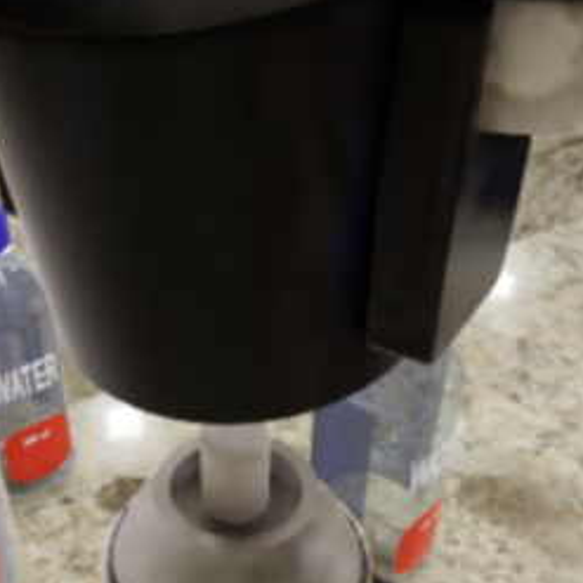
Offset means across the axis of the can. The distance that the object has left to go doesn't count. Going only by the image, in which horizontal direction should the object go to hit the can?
Leftward
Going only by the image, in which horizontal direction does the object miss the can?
Rightward
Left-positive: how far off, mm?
-0.7 mm
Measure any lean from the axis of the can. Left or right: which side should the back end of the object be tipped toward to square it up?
Right
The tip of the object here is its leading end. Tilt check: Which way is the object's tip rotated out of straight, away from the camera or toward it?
The tip is rotated 10° away from the camera.
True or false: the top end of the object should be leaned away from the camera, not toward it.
True
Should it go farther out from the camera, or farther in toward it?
Farther out from the camera, 10.4 mm.
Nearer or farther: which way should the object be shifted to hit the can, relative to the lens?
Farther
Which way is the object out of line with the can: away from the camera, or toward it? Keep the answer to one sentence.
It is out of line toward the camera.
